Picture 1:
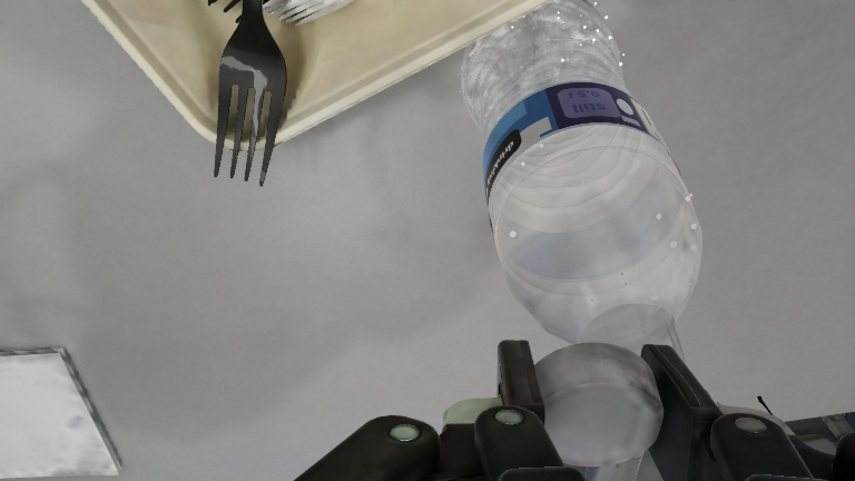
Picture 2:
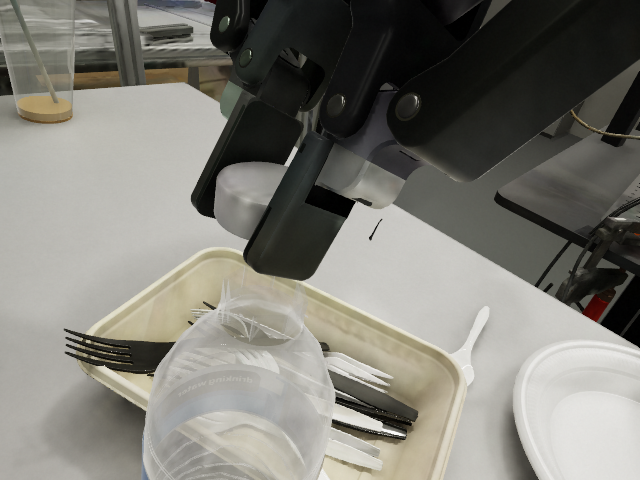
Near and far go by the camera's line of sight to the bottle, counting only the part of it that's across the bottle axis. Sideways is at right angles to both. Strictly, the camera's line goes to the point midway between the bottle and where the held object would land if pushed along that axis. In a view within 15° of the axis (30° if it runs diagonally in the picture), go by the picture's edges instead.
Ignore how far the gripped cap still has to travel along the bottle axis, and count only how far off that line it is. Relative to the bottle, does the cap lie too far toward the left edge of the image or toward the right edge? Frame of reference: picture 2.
It lies too far toward the left edge.

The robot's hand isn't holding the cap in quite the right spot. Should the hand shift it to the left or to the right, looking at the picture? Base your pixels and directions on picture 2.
It should shift it to the right.

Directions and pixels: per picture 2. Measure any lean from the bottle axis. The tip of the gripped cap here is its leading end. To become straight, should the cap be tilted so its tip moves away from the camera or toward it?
It should be tilted so its tip moves away from the camera.

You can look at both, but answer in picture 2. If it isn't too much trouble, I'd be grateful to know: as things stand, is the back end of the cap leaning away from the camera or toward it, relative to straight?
Away

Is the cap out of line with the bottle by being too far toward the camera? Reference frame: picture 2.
No
